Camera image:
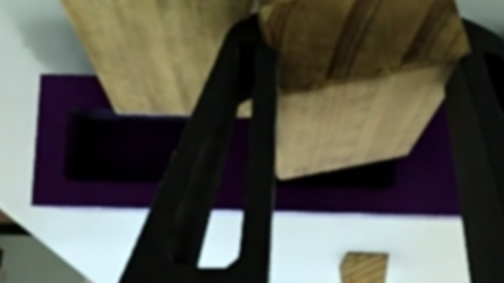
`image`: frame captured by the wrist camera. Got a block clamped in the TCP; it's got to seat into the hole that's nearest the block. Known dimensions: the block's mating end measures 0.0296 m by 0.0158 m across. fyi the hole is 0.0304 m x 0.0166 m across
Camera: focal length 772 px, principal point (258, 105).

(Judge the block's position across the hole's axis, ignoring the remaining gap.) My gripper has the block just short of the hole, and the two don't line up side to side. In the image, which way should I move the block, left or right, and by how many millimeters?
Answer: Left, 1.1 mm
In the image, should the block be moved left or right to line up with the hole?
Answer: Left
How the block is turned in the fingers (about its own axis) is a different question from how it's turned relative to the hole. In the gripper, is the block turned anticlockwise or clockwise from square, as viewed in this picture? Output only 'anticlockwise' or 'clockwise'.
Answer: anticlockwise
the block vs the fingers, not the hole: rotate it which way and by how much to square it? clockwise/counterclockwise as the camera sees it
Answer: clockwise, 13°
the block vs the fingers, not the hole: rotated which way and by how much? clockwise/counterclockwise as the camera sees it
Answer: counterclockwise, 13°
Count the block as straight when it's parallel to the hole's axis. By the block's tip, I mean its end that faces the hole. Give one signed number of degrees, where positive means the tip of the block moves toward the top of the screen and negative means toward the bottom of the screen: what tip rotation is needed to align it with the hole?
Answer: 8
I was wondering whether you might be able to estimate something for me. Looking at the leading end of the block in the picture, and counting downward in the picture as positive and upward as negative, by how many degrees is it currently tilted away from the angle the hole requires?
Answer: +8°
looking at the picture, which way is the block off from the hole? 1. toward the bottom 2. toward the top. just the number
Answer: 2
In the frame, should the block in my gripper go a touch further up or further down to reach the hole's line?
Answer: down
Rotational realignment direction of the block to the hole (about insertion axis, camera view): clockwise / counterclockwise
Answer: clockwise
